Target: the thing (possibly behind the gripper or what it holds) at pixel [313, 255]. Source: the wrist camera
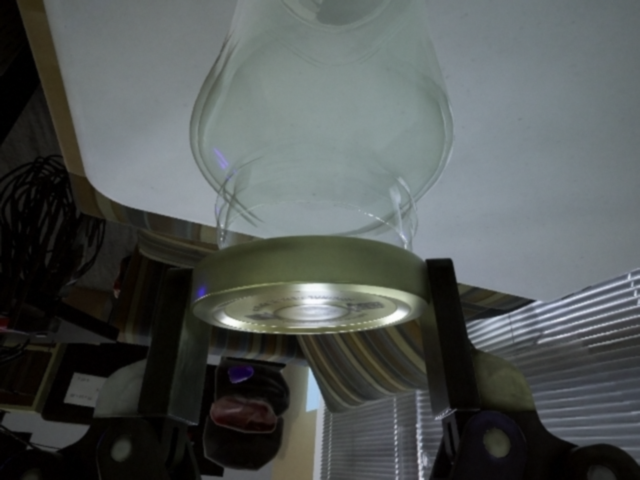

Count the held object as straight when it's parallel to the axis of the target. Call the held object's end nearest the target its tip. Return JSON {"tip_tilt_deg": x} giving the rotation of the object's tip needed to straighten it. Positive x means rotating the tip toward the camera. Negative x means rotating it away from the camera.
{"tip_tilt_deg": -7}

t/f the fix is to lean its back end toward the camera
true

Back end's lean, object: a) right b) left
a

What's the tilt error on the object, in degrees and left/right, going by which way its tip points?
5° left

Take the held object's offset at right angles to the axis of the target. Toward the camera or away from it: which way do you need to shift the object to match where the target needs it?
Toward

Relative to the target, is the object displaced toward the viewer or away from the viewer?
Away from the viewer
